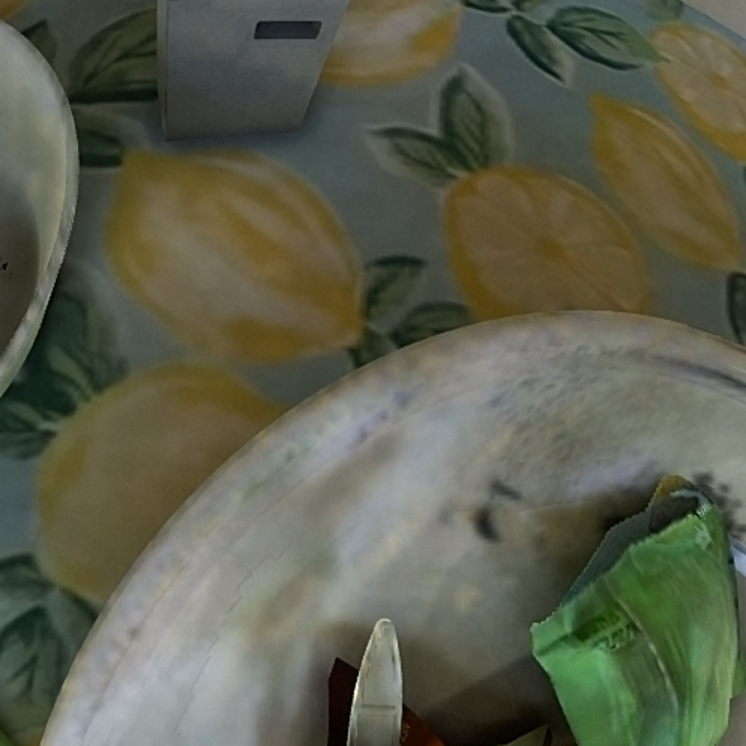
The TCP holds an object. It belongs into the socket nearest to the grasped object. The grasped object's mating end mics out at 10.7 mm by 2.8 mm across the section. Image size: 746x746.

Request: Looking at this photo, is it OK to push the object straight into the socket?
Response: Not yet. Tilt the object's rear end 12° to the right and 2° nearer to the camera, pivoting on its leading end. Twist it 6° clockwise, as seen from its rear end. Then push it straight in.

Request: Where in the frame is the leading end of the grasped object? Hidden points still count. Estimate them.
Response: (385, 619)

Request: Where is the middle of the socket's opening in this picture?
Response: (287, 30)

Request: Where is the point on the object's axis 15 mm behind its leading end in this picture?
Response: (379, 682)

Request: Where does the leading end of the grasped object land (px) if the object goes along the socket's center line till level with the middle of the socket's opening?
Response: (289, 30)

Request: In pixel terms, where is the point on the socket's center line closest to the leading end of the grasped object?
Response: (383, 620)
